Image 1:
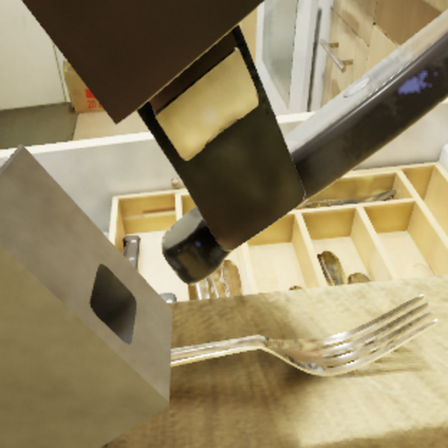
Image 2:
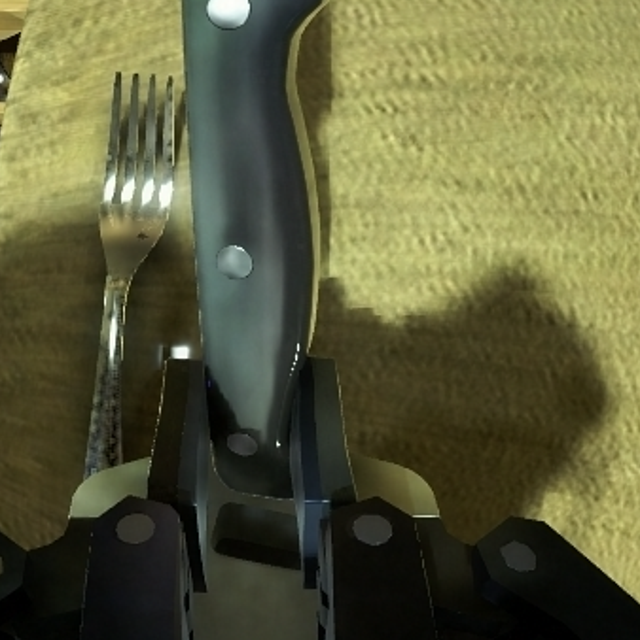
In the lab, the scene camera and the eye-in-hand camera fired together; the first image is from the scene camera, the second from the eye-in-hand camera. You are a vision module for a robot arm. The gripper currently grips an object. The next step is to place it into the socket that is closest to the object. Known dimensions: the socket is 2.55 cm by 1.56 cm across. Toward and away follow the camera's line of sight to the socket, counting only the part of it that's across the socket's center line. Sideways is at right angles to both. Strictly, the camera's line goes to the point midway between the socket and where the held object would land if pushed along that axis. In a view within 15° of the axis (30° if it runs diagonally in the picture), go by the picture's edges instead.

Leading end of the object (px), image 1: (170, 264)
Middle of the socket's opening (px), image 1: (115, 302)
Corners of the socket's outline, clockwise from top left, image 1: (100, 259), (137, 299), (131, 349), (87, 307)
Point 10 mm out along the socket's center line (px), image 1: (142, 280)
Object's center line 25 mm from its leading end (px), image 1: (254, 201)
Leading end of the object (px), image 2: (267, 483)
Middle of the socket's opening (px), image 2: (266, 536)
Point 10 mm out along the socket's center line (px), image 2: (271, 512)
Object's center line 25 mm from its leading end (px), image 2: (265, 393)
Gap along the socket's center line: 17.6 mm
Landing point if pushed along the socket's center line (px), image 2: (258, 527)
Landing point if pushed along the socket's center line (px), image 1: (120, 303)
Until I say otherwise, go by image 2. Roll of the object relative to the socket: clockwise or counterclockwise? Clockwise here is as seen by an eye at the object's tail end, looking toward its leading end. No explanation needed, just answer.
Clockwise
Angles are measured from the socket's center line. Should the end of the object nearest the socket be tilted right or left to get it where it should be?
left
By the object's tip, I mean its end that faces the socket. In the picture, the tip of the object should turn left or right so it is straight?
left
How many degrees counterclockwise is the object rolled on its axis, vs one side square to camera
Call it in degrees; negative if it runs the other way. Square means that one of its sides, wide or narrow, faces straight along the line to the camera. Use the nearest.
-13.1
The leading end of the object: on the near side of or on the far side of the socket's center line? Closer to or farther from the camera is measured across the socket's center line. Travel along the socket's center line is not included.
Far side
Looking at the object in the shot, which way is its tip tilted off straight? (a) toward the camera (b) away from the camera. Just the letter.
a
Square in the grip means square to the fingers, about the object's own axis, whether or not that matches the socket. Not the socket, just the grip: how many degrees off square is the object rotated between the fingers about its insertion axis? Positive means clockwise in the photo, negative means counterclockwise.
13.8°
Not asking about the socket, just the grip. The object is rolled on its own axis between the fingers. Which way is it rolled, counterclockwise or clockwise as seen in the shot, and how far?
Clockwise, 13.8°
